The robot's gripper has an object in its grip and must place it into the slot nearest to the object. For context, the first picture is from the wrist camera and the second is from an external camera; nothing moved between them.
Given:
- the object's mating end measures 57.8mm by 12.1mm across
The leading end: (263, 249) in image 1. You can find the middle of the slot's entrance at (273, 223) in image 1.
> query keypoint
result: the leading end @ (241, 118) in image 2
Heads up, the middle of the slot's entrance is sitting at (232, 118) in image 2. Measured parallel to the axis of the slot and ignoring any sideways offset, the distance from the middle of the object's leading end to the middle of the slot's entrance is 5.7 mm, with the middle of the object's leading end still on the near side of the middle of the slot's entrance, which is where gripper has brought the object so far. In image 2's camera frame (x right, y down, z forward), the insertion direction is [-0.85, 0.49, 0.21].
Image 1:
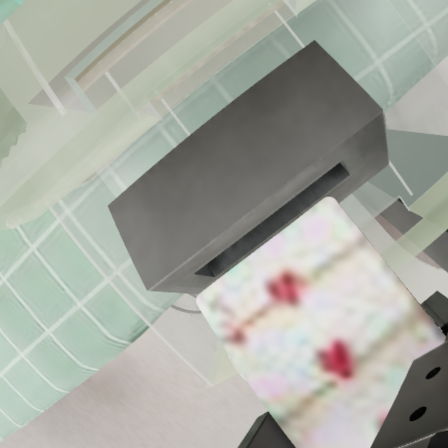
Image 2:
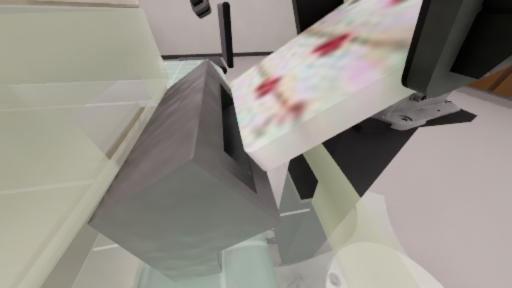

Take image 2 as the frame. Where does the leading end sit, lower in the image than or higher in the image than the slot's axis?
Lower
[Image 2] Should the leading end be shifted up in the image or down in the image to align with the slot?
Up
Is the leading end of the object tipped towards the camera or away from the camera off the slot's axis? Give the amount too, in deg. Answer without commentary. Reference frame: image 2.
1 deg towards
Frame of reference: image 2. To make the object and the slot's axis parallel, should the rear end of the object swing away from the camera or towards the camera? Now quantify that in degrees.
1 deg towards
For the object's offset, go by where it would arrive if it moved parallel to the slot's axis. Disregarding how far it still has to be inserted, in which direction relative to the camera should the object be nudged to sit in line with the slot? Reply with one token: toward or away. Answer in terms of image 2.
away
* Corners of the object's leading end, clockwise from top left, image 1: (193, 297), (326, 192), (333, 200), (210, 297)
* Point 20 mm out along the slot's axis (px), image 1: (307, 271)
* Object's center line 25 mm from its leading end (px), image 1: (307, 310)
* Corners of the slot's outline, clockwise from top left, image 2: (220, 82), (235, 103), (251, 175), (223, 151)
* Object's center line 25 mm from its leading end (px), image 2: (291, 86)
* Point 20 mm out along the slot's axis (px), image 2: (266, 95)
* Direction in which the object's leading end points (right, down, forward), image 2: [-0.85, 0.50, 0.19]
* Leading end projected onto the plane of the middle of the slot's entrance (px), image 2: (231, 124)
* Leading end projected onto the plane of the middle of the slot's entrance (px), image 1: (254, 236)
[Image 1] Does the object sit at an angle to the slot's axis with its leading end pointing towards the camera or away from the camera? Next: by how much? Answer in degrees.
0 deg
